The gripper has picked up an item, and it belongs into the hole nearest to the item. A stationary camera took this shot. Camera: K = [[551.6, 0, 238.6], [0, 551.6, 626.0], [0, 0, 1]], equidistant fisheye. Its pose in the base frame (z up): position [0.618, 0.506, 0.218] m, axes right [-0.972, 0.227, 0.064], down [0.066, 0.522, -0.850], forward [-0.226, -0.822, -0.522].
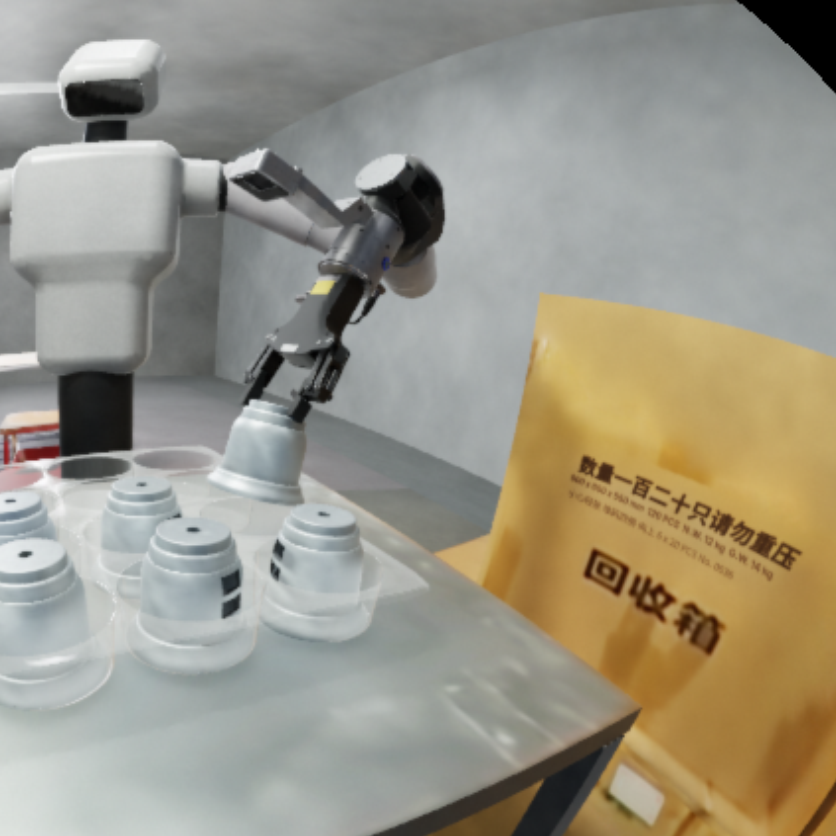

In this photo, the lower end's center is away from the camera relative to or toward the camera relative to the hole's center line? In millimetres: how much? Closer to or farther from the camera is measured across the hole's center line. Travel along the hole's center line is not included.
Hard to tell from this view: probably between 1 mm toward and 21 mm away. A closer look or another angle would help.

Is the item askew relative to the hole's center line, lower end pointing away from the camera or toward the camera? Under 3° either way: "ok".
Toward

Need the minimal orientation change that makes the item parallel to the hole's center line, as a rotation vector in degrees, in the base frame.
[-6, 12, 0]

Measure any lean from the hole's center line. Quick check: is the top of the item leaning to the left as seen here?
No.

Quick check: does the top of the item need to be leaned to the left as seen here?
Yes.

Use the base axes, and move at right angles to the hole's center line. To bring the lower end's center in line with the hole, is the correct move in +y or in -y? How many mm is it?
Hard to tell from this view: somewhere between 3 mm -y and 15 mm +y. A closer look or another angle would help.

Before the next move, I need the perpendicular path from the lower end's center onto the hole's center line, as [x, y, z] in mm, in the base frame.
[1.1, 8.4, 0.0]
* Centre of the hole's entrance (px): (254, 514)
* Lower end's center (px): (255, 492)
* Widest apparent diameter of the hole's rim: 111 px
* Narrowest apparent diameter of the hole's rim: 38 px
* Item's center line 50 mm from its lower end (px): (268, 439)
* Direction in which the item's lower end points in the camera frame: [-0.23, 0.90, 0.38]
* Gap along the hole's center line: 19 mm
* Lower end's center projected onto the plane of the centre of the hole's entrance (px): (253, 511)
